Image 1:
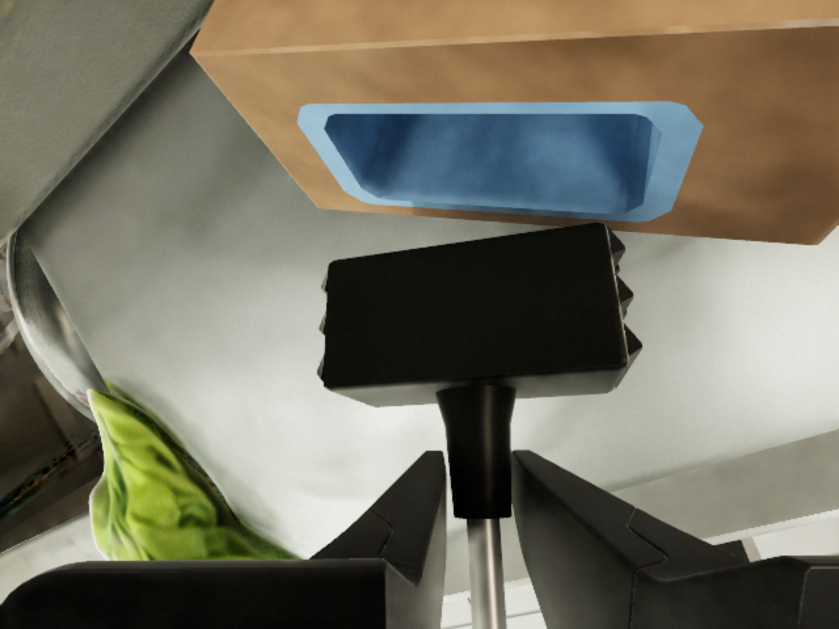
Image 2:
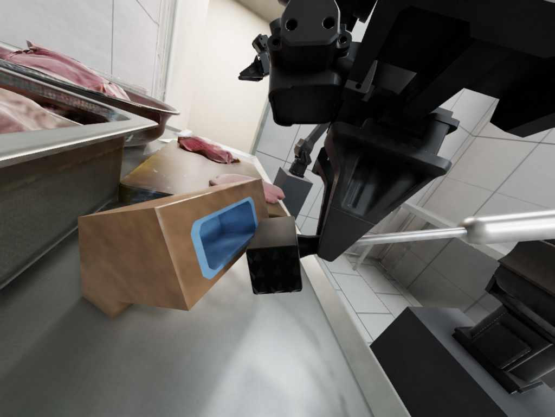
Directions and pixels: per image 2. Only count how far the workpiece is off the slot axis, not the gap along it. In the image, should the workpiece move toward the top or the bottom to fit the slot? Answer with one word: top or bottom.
top

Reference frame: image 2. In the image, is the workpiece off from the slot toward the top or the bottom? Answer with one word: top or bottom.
bottom

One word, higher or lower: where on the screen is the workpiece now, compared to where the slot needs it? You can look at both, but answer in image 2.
lower

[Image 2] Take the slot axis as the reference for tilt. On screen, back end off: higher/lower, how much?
Higher, 3°

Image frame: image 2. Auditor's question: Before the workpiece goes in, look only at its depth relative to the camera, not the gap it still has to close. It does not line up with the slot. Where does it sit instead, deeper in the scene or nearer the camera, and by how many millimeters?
Deeper in the scene, 4.3 mm

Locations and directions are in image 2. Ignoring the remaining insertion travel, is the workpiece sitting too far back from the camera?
Yes.

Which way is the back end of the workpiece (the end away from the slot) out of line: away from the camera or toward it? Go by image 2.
Away from the camera
